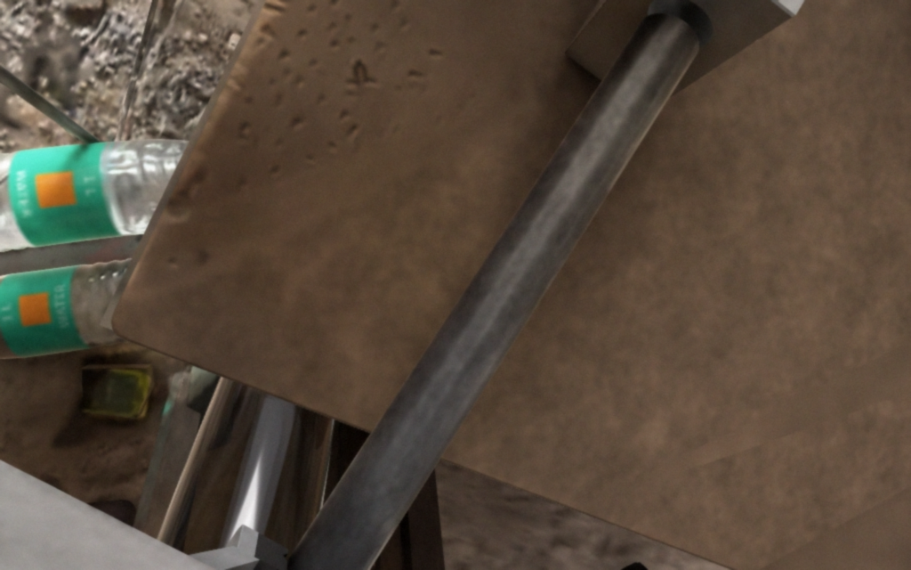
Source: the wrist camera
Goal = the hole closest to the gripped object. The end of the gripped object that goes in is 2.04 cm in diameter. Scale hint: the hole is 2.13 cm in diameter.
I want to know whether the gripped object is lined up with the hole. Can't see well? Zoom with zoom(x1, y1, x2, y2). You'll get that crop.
zoom(540, 0, 840, 300)
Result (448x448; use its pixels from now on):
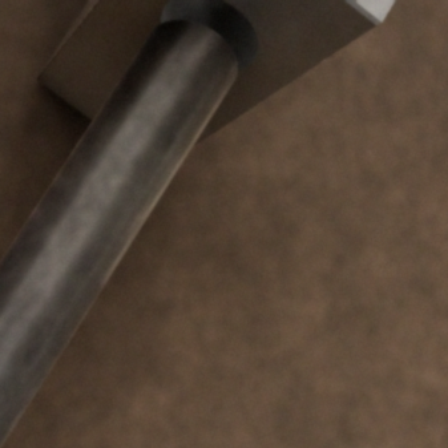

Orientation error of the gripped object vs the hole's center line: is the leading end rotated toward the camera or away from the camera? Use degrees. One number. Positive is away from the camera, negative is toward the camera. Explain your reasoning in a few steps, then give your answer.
If it were straight, the gripped object would be seen about 55° from end-on
It's seen about 54° from end-on
Its tail end leans 55 - 54 = 1° toward the camera, so its leading end points away from the camera
=> 1

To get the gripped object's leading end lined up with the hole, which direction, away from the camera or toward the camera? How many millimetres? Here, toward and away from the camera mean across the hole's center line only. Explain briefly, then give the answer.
Leading end at (193,55), hole at (208,34)
Gap along the axis ≈ 3.2 mm
Pushed straight in, it lands at (200,43)
Its miss has a component of 11.8 px away from the camera
Scale that way ≈ 3.24 px/mm
Offset = 11.8 / 3.24 = 3.6 mm
=> toward, 3.6 mm

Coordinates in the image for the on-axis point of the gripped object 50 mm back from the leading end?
(69,246)

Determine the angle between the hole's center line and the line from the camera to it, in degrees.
54°

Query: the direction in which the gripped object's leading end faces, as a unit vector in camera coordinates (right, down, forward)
[0.55, -0.83, 0.12]
